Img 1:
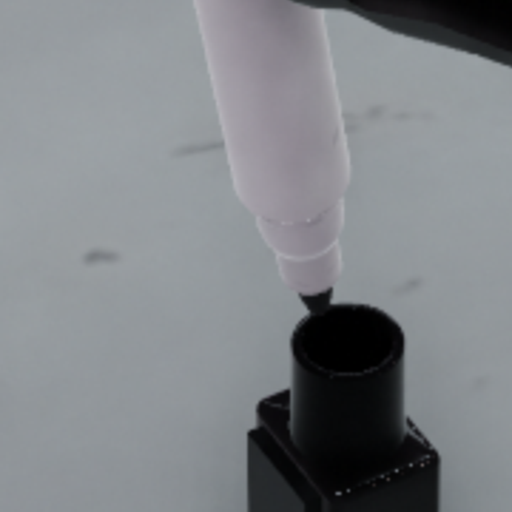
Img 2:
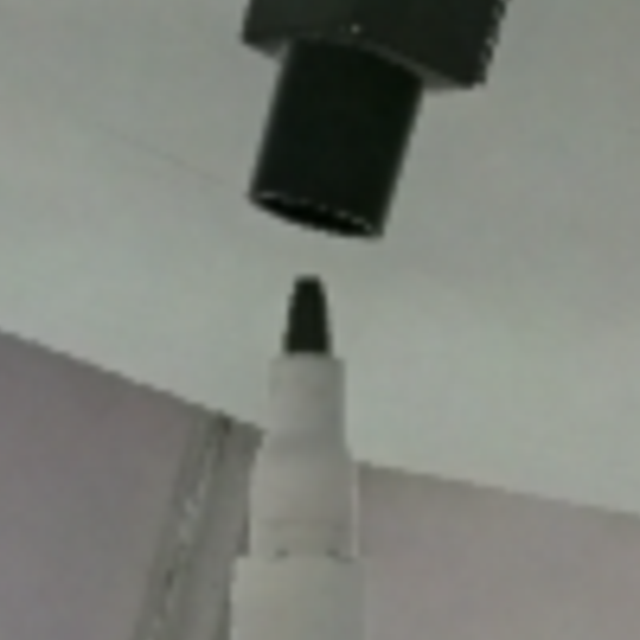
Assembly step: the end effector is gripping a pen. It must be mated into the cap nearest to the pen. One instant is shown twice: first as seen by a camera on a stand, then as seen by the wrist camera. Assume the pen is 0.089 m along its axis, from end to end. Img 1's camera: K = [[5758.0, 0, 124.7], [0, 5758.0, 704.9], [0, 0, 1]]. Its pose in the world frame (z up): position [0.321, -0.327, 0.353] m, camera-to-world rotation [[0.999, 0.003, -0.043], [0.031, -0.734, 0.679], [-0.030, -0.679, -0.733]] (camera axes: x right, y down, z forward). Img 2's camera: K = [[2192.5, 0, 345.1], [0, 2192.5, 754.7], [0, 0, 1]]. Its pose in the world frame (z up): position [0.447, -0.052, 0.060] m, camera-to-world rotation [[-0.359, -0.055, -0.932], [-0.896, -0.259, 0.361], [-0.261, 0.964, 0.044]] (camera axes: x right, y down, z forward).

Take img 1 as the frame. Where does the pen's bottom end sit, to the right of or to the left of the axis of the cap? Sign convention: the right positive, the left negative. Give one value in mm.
-2

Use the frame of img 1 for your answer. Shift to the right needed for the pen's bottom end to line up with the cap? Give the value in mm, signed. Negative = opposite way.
2

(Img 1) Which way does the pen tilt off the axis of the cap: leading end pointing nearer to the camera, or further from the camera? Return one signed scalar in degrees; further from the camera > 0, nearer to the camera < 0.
13

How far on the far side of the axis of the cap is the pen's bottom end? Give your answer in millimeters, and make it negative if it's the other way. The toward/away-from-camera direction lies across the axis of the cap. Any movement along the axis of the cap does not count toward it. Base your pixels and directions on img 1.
0

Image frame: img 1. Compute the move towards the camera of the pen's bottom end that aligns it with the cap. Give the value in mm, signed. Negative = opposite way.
0
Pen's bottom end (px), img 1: (318, 306)
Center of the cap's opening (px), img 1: (347, 341)
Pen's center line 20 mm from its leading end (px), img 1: (289, 162)
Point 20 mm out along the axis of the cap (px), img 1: (347, 154)
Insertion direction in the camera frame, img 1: [0.03, 0.68, 0.73]
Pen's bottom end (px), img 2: (308, 277)
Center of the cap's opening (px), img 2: (314, 217)
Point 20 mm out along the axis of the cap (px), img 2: (233, 521)
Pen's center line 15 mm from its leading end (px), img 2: (304, 509)
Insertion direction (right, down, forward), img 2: [0.26, -0.96, -0.04]
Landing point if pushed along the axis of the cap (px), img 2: (322, 226)
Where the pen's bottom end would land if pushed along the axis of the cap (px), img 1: (319, 337)

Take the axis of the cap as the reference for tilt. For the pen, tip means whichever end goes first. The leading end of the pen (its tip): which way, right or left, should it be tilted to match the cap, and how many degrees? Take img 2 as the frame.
Right, 14°
